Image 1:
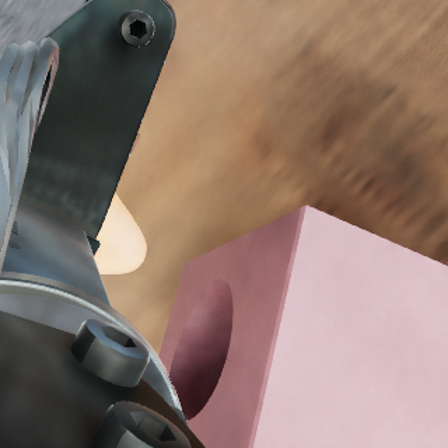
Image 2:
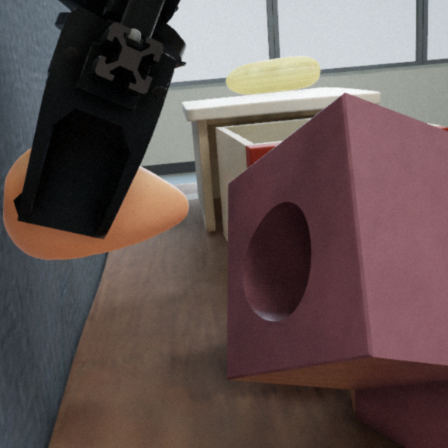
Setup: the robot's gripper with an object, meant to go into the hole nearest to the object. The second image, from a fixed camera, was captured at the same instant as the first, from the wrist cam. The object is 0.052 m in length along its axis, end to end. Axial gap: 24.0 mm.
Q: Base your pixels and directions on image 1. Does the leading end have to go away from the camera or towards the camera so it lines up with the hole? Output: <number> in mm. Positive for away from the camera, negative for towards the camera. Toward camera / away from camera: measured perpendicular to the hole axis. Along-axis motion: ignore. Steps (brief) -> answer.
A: Image 1: leading end at (143, 260), hole at (199, 350)
Image 2: leading end at (187, 207), hole at (274, 261)
Let g be the gap along the axis, d the offset away from image 1's camera, and s the offset downward in image 1
s ≈ -14.2 mm
In image 1 it looks 18.0 mm out along the axis: 0.94 g + 0.34 d + 0.01 s = 18.0
In image 2 it looks -11.3 mm across the axis (down is positive): 0.99 d - 0.13 s = -11.3
Solving: g = 24.1 mm, d = -13.3 mm
So: 13.3

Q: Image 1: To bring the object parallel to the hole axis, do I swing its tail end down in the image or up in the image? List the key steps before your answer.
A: Leading end at (143, 260)
10 mm back along its center line: (104, 239)
If it were straight, that would be at (103, 243)
The difference has a component of 4.9 px up in the image
At about 4.48 px/mm, that's 4.9 / 4.48 = 1.1 mm
Its tail end leans asin(1.1 / 10) = 6° that way, so its leading end points down in the image
So: down

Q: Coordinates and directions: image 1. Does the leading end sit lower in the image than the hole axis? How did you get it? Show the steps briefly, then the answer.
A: Leading end at (143, 260), hole at (199, 350)
Gap along the axis ≈ 24.0 mm
Pushed straight in, it lands at (238, 299)
Its miss has a component of 61.6 px up in the image
Scale that way ≈ 4.33 px/mm
Offset = 61.6 / 4.33 = 14.2 mm
So: no

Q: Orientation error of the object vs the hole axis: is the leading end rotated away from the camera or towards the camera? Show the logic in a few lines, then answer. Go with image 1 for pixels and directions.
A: If it were straight, the object would be seen about 76° from end-on
It's seen about 86° from end-on
Its tail end leans 86 - 76 = 10° away from the camera, so its leading end points towards the camera
So: towards

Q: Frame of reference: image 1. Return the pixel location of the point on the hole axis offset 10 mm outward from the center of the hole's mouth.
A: (162, 334)

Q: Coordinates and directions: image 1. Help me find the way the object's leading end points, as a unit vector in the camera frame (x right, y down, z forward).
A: [0.88, 0.46, -0.08]

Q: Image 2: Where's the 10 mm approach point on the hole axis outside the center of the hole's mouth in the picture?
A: (245, 255)

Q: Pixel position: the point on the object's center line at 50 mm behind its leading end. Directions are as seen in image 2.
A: (13, 201)

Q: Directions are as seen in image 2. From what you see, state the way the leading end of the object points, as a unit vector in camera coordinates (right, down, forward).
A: [0.94, 0.04, 0.33]

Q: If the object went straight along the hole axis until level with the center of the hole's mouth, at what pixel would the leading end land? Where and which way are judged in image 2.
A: (254, 222)

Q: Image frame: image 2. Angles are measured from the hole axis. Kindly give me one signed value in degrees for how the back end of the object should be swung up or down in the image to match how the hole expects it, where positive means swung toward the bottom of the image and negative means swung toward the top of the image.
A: -10°
